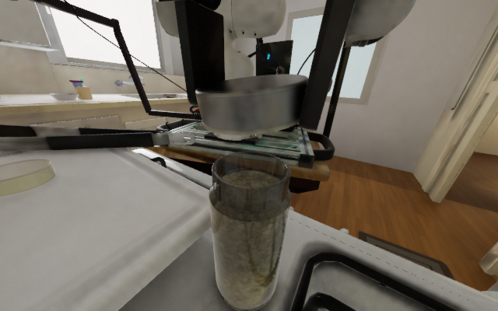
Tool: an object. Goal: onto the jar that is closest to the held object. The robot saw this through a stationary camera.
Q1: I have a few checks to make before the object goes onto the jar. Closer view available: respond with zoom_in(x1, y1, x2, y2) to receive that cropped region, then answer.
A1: zoom_in(180, 30, 380, 230)
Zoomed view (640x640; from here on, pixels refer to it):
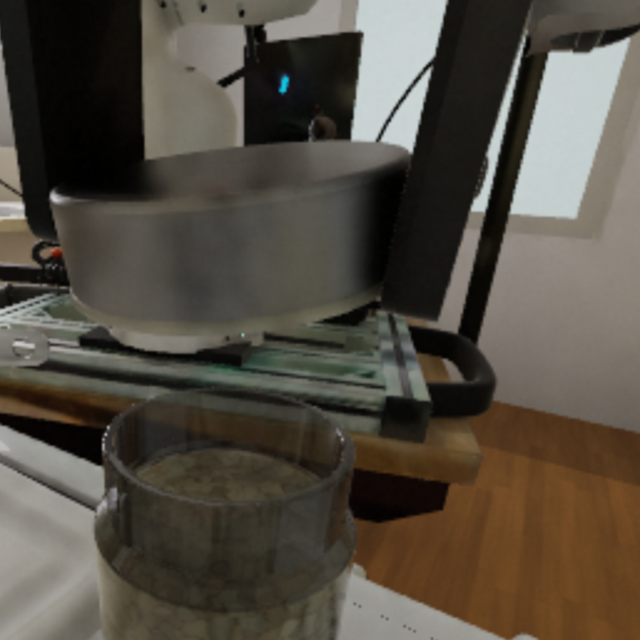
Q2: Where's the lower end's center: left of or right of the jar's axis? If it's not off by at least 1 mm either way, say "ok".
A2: ok
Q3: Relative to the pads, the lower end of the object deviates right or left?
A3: Right
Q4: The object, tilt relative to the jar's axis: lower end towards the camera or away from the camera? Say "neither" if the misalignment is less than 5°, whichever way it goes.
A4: Away
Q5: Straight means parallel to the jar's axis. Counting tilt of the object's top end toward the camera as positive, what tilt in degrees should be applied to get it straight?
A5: -7°
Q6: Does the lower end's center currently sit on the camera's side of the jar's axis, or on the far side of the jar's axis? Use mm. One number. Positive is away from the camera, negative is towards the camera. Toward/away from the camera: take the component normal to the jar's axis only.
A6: 2.4
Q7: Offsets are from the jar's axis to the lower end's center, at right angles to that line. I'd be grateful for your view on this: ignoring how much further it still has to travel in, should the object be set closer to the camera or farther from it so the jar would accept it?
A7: closer
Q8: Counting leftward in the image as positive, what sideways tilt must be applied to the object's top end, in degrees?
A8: -8°
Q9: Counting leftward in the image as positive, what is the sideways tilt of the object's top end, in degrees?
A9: 8°
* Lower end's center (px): (235, 270)
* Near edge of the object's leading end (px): (236, 338)
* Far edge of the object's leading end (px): (235, 232)
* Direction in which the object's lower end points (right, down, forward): [0.10, 0.85, 0.52]
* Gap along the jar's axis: 24.5 mm
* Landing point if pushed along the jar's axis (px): (228, 427)
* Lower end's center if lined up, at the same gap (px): (236, 273)
